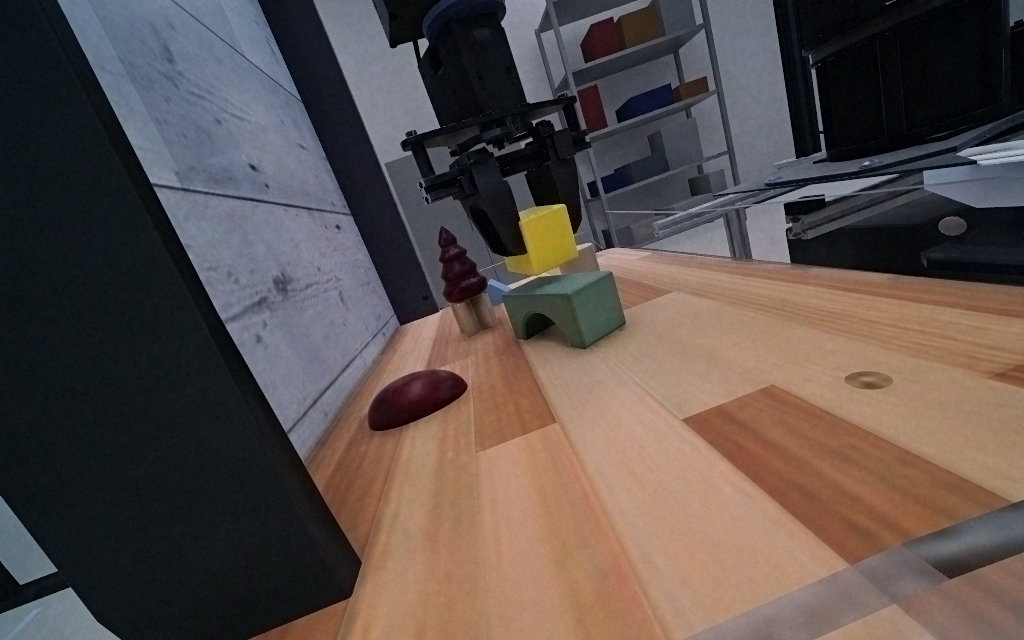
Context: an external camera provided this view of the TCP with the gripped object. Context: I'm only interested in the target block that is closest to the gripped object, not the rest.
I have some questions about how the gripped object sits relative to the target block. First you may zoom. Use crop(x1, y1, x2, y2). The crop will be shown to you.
crop(460, 140, 670, 350)
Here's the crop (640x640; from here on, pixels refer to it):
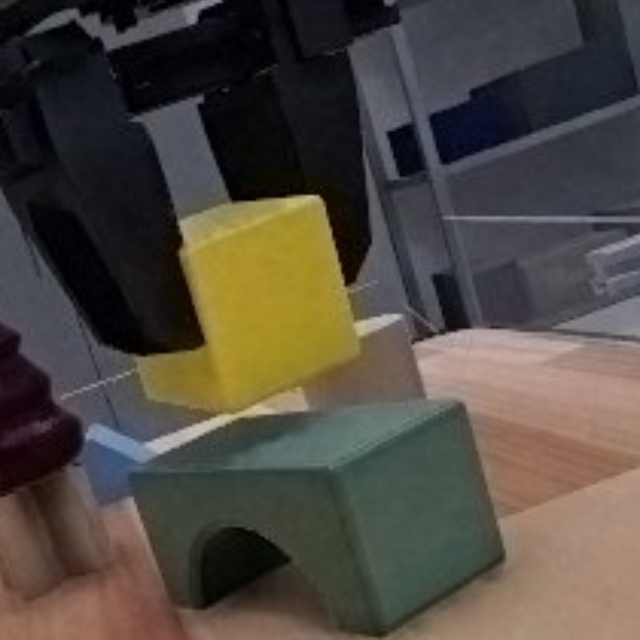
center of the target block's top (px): (276, 435)
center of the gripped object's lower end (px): (252, 379)
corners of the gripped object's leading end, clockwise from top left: (146, 402), (270, 346), (365, 355), (230, 418)
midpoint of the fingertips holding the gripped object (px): (245, 318)
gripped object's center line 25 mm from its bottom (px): (215, 244)
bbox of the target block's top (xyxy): [120, 393, 465, 470]
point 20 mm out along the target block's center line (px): (240, 324)
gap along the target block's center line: 8.8 mm
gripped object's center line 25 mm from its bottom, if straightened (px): (208, 245)
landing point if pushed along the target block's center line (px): (266, 425)
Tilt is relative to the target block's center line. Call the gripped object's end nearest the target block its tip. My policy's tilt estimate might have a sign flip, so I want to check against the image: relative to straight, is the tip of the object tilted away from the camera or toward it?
The tip is tilted away from the camera.
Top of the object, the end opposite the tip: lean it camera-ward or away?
Away
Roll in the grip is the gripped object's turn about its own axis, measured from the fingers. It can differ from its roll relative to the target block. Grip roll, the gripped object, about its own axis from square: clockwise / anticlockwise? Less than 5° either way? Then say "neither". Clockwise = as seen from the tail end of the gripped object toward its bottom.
neither
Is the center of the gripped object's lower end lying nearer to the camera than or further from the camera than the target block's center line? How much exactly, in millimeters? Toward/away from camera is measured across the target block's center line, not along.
Can't tell exactly from this view: probably between 4.0 mm further and 16.0 mm further. I'd look again from closer, or from another side.
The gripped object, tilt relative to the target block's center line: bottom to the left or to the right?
left
